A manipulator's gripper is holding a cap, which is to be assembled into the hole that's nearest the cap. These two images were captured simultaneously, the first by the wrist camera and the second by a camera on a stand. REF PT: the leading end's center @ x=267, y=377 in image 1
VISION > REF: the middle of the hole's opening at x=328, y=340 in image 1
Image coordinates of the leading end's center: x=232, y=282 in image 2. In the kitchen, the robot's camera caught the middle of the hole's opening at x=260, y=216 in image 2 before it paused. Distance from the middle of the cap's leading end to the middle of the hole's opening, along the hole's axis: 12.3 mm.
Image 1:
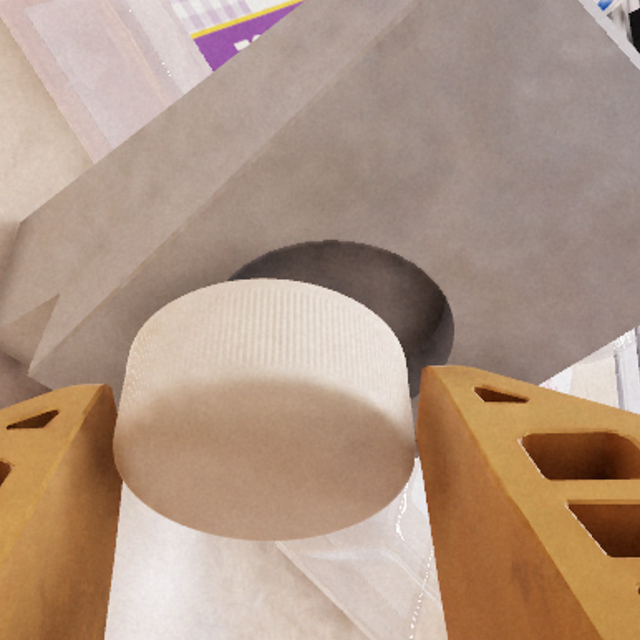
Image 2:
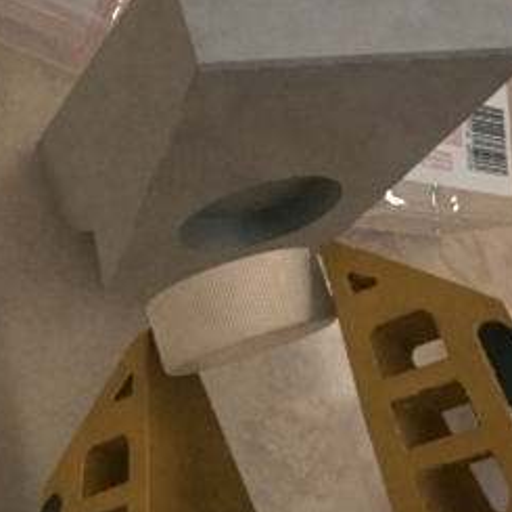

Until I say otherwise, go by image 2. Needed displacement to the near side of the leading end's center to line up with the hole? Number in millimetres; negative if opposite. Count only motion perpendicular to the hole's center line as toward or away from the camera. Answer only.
-1.9
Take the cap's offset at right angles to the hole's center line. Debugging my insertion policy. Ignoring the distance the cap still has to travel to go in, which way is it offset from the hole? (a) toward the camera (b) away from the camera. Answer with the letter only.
a
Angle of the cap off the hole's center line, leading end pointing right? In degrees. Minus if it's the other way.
-2
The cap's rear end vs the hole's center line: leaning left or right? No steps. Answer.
Right
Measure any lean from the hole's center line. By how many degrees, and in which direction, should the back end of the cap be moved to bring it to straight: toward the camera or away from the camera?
4°, toward the camera
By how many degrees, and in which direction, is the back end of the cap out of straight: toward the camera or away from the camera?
4°, away from the camera
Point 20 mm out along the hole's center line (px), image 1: x=331, y=451
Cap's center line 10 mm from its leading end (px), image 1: x=265, y=443
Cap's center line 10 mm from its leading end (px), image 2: x=247, y=330
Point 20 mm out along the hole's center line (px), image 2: x=289, y=307
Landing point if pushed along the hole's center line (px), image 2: x=216, y=226
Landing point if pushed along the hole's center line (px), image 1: x=271, y=314
